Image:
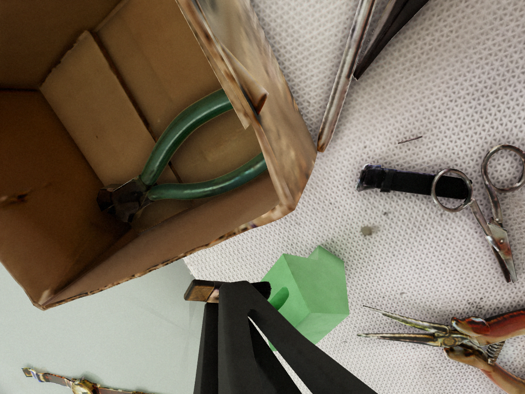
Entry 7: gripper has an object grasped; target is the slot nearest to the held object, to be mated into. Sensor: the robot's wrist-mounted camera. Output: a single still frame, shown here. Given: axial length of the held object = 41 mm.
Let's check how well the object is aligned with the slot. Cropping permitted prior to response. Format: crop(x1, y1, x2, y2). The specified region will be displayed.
crop(110, 160, 330, 380)
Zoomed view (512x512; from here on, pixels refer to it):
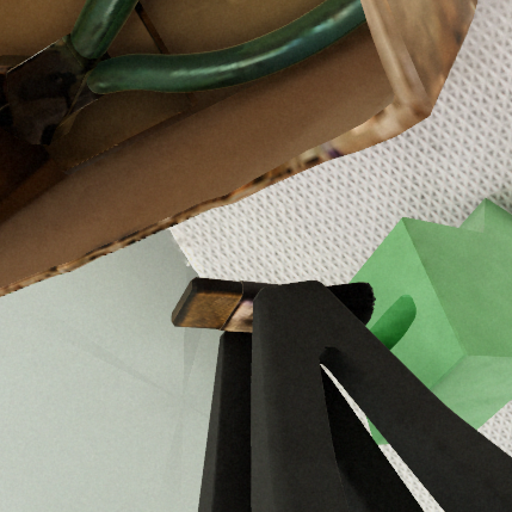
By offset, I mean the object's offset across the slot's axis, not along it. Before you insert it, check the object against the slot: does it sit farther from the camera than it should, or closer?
Closer
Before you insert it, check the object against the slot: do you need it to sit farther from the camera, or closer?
Farther
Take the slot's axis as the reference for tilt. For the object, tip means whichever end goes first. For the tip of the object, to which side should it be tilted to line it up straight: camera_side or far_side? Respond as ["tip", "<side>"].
["tip", "far_side"]
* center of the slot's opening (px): (387, 330)
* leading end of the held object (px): (365, 316)
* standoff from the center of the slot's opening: 14.9 mm
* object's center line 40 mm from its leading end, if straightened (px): (190, 302)
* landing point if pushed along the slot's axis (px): (417, 321)
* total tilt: 3°
